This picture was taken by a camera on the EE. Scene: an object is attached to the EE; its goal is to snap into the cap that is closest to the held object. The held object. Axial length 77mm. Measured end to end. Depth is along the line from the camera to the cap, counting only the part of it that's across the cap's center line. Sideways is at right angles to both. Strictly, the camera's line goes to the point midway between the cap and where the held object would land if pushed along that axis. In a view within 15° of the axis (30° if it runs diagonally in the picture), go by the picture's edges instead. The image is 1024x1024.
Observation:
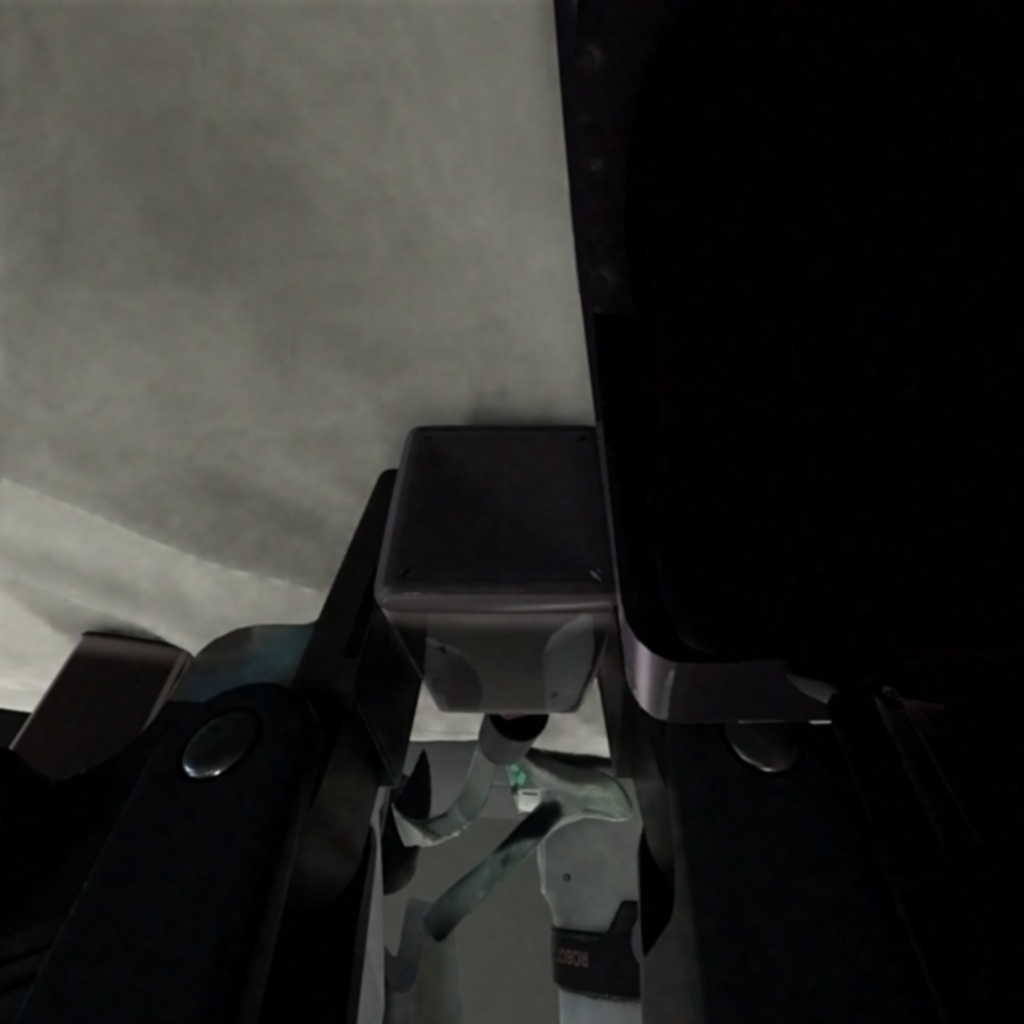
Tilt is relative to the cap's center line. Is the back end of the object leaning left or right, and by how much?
Left, 7°
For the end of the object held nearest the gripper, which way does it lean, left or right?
left
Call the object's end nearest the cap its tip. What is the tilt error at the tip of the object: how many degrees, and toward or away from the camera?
5° away from the camera
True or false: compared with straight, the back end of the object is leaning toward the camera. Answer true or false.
true
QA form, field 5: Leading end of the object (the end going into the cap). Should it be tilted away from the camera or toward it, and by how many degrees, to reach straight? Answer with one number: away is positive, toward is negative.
-5°
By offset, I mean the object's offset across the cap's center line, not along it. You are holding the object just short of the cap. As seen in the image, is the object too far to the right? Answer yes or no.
No
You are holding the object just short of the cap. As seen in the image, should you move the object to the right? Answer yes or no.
Yes
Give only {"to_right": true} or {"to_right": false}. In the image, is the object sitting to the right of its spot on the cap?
{"to_right": false}
